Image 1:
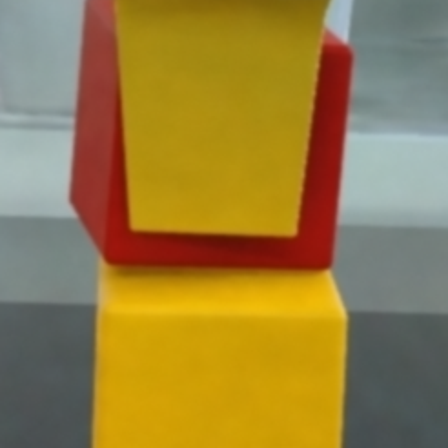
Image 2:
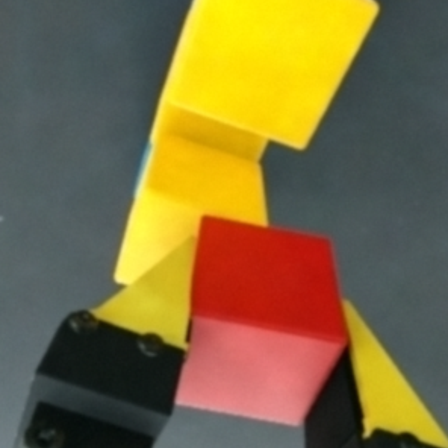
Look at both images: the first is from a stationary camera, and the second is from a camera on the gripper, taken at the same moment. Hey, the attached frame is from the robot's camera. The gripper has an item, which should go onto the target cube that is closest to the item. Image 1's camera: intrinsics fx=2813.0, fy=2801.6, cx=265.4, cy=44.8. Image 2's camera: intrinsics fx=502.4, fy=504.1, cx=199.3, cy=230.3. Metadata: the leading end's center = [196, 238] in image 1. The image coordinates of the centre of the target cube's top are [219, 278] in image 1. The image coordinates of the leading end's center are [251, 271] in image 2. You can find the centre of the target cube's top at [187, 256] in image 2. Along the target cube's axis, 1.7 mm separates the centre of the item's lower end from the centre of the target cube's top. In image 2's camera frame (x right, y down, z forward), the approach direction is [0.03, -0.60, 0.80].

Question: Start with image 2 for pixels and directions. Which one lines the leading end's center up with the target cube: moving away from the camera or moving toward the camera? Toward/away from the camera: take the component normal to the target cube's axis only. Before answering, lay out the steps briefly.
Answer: Image 2: leading end at [251, 271], target cube at [187, 256]
Image 1: leading end at [196, 238], target cube at [219, 278]
Let g be the gap along the axis, d the offset away from image 2's camera, and s the offset to the right in image 2
s ≈ 15.5 mm
In image 2 it looks 2.5 mm out along the axis: 0.64 g + 0.76 d - 0.08 s = 2.5
In image 1 it looks 5.3 mm out along the axis: 0.97 g + 0.1 d + 0.22 s = 5.3
Solving: g = 1.6 mm, d = 3.6 mm
So: Toward
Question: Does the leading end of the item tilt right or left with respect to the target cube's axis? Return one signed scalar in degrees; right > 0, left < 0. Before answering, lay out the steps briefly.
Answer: Leading end at [251, 271]
20 mm back along its center line: [249, 336]
If it were straight, that would be at [255, 334]
The difference has a component of 5.7 px left
At about 4.74 px/mm, that's 5.7 / 4.74 = 1.2 mm
Its tail end leans asin(1.2 / 20) = 3° that way, so its leading end points right
So: +3
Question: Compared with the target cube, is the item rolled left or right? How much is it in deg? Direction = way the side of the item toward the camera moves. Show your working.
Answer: Across its leading end, its midline runs from [190, 259] to [311, 283]
Matched to the target cube, that would run from [193, 252] to [307, 289]
So it's rolled about 9° left
So: Left, 9 deg
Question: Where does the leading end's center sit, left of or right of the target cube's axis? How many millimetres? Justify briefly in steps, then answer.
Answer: Leading end at [251, 271], target cube at [187, 256]
Gap along the axis ≈ 1.7 mm
Pushed straight on, it lands at [250, 267]
Its miss has a component of 63.3 px right
Scale that way ≈ 4.09 px/mm
Offset = 63.3 / 4.09 = 15.5 mm
So: Right, 15.5 mm
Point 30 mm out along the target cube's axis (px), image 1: [228, 46]
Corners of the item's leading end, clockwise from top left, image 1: [66, 204], [280, 210], [334, 273], [104, 267]
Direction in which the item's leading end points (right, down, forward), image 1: [-0.09, 0.98, 0.20]
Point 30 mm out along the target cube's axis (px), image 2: [179, 354]
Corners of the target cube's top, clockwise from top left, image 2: [144, 187], [270, 226], [223, 312], [112, 282]
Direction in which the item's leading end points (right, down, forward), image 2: [0.09, -0.62, 0.78]
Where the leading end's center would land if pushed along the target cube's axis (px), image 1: [196, 250]
